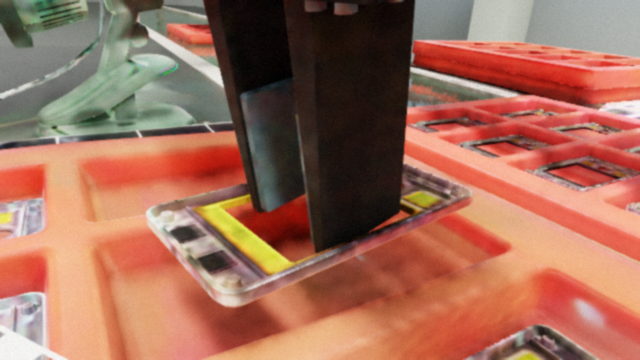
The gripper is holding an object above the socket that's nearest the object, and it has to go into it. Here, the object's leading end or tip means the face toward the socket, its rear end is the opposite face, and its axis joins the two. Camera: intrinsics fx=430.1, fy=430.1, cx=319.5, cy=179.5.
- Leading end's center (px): [324, 213]
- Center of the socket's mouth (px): [309, 245]
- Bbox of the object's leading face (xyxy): [142, 161, 477, 317]
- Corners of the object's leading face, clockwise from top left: [142, 223], [373, 161], [477, 204], [225, 317]
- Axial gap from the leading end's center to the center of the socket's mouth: 14.7 mm
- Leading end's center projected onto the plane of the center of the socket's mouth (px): [321, 253]
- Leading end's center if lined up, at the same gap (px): [312, 205]

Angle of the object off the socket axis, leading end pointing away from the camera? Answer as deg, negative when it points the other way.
0

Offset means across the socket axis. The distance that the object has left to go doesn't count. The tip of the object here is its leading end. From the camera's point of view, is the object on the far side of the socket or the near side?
The near side

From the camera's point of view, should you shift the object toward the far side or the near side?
The far side

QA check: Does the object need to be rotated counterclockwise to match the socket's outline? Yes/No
No

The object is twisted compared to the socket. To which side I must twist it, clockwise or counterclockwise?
Clockwise

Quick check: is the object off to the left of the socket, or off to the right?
It's off to the right.
